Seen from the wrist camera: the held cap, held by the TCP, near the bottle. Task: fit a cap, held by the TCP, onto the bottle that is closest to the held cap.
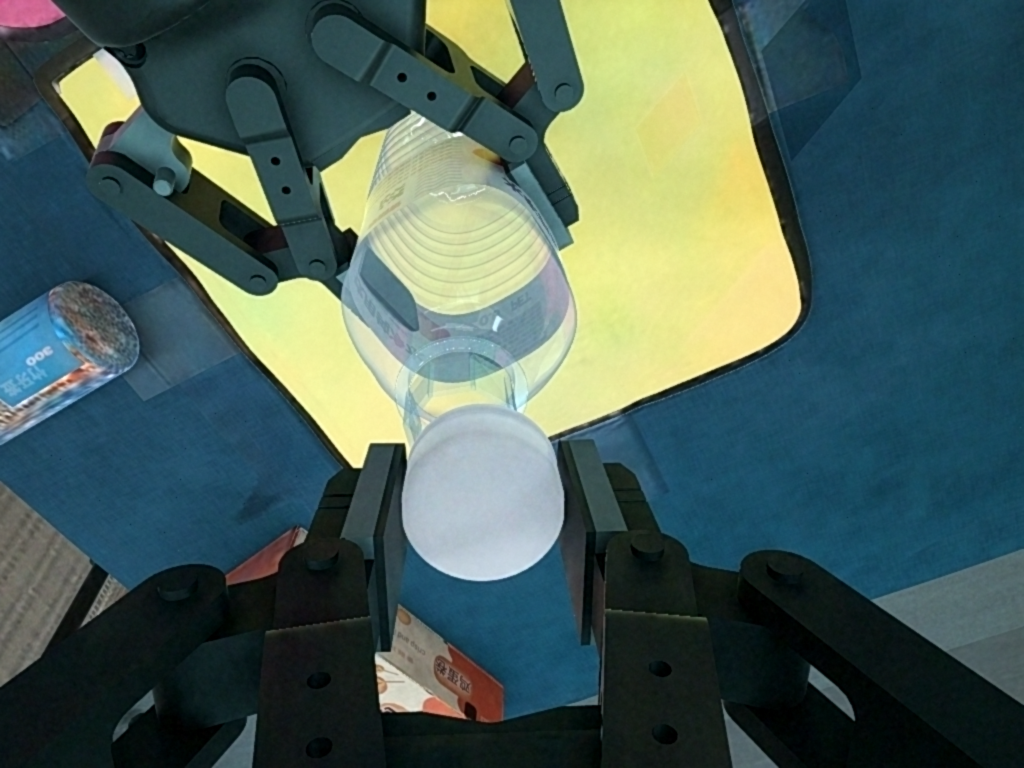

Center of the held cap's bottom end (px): (482, 473)
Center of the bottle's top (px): (462, 434)
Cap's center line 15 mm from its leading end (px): (483, 507)
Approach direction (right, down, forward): [-0.05, -0.55, 0.84]
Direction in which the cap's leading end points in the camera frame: [-0.05, -0.32, 0.95]
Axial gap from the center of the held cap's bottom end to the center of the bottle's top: 11.6 mm
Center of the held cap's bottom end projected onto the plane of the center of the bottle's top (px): (481, 440)
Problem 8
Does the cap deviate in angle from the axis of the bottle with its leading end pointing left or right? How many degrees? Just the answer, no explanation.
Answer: Right, 0.3°
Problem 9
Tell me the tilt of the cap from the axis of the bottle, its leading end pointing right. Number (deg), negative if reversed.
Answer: 0.3
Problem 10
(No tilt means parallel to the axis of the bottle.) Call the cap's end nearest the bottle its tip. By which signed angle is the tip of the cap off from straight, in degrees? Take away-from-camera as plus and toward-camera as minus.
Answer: +14.4°
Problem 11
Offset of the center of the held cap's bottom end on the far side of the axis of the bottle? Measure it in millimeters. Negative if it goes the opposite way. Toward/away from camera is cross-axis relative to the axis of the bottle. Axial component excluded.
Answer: 1.8
